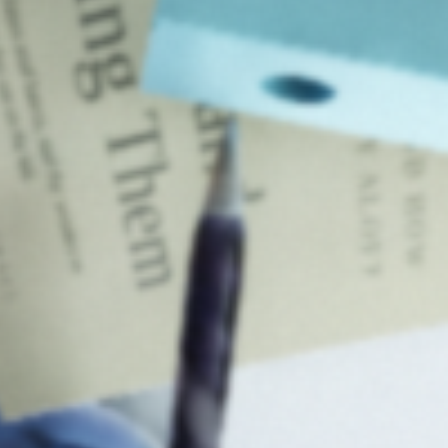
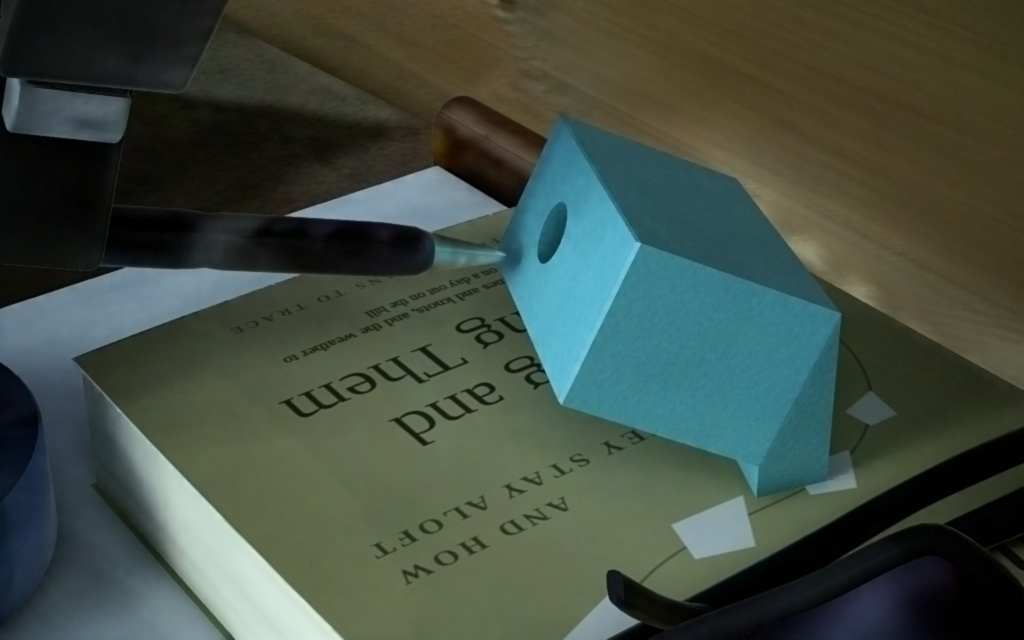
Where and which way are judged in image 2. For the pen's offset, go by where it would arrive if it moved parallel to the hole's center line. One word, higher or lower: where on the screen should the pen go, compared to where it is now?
higher
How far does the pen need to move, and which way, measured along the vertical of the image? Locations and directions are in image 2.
6.6 mm toward the top
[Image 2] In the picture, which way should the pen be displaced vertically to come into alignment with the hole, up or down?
Up
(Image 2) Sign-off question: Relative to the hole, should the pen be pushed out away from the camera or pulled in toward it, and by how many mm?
In toward the camera, 10.4 mm
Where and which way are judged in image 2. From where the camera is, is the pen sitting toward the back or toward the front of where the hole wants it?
back
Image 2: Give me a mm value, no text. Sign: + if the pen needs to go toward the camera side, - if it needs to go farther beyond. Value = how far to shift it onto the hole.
10.4
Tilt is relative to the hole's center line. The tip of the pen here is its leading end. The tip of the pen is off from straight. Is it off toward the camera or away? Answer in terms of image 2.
away
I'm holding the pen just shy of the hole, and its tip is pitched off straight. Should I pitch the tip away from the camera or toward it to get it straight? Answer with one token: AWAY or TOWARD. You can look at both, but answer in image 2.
TOWARD
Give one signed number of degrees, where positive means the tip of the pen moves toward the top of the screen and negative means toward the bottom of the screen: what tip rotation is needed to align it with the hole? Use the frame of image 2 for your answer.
-15
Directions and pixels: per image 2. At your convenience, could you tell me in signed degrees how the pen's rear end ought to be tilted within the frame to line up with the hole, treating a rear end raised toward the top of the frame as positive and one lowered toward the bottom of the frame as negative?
+15°
